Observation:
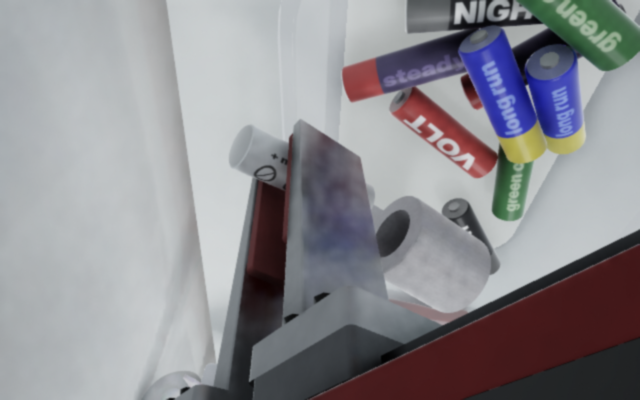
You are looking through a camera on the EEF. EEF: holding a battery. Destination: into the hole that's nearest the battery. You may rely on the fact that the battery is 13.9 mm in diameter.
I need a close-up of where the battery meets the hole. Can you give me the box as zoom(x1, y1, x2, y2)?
zoom(240, 80, 480, 320)
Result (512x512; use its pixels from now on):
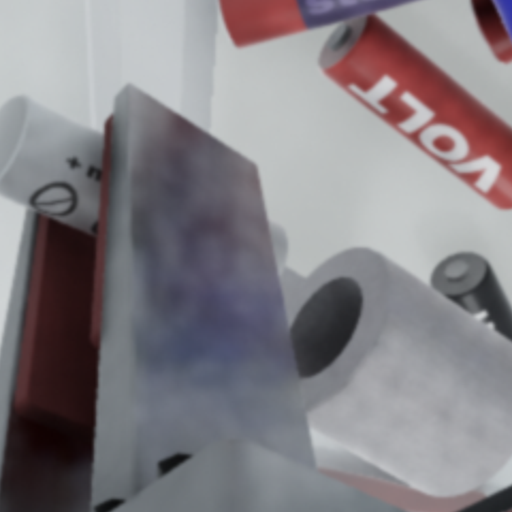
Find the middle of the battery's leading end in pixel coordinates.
(266, 263)
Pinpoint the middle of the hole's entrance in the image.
(321, 326)
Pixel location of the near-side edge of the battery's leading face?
(288, 275)
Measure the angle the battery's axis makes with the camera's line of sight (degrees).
52.2 degrees
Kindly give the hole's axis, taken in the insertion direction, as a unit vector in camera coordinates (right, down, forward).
[0.81, 0.49, 0.33]
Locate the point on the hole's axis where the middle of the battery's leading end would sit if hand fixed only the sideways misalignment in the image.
(248, 281)
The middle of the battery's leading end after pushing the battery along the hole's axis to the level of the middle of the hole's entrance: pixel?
(340, 310)
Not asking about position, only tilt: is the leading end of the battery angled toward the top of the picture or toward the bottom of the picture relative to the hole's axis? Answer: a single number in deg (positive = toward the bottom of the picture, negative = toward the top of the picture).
-6.2
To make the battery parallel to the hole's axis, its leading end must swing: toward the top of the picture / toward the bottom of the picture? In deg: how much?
Down, 6.2 degrees
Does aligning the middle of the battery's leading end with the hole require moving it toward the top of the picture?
No
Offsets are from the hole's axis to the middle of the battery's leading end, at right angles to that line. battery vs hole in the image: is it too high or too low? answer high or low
high
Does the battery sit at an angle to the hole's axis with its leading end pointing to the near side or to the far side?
Far side
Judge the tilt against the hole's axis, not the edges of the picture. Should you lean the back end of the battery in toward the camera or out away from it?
away
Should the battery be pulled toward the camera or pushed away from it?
pushed
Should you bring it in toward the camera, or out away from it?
Out away from it
